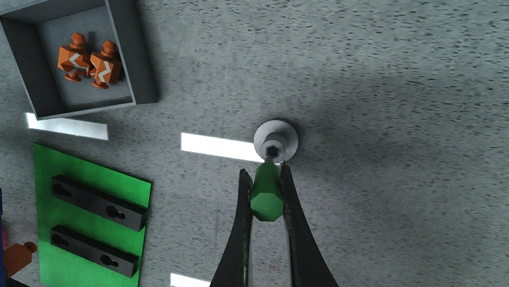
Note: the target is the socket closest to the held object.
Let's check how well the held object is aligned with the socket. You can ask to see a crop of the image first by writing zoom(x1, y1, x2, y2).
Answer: zoom(210, 100, 310, 200)
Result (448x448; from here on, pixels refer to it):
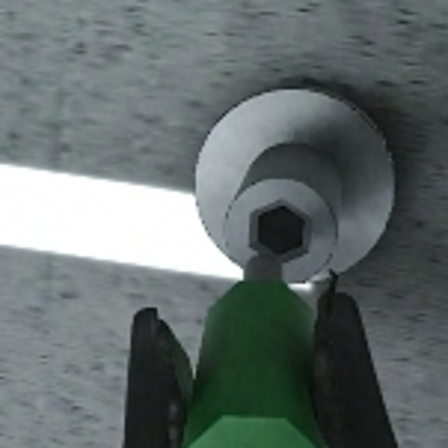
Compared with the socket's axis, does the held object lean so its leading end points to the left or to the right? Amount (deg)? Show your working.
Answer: Leading end at (264, 259)
50 mm back along its center line: (258, 387)
If it were straight, that would be at (225, 381)
The difference has a component of 32.8 px to the right
At about 7.66 px/mm, that's 32.8 / 7.66 = 4.3 mm
Its rear end leans asin(4.3 / 50) = 5° that way, so its leading end points to the left
=> Left, 5°
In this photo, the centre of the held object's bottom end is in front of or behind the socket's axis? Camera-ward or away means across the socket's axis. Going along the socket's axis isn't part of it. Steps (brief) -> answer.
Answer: Leading end at (264, 259), socket at (280, 232)
Gap along the axis ≈ 11.3 mm
Pushed straight in, it lands at (269, 240)
Its miss has a component of 10.6 px away from the viewer
Scale that way ≈ 4.92 px/mm
Offset = 10.6 / 4.92 = 2.2 mm
=> Behind
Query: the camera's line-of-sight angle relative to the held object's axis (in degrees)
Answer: 19°
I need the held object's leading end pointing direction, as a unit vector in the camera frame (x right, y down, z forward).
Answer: [0.08, -0.27, 0.96]
